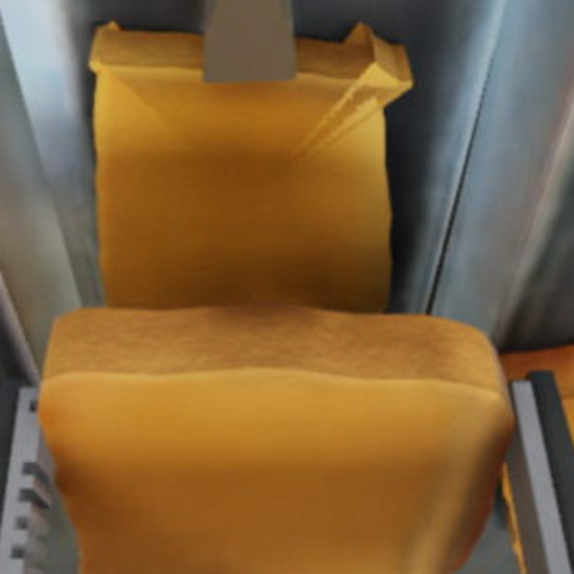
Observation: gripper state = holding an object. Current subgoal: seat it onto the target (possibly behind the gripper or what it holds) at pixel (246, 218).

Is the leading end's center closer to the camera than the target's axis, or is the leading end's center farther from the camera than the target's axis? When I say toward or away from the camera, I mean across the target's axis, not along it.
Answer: Farther

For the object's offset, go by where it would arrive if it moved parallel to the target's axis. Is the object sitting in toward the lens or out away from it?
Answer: out

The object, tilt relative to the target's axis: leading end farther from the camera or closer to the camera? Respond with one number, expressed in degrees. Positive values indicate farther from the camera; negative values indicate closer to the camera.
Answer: -0.9
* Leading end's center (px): x=271, y=448
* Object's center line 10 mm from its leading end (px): x=273, y=497
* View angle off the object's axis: 62.0°
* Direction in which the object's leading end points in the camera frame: [0.02, -0.74, 0.67]
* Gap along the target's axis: 41 mm
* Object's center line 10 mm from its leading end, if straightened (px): x=273, y=496
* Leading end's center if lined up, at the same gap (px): x=248, y=385
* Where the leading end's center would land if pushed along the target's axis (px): x=266, y=285
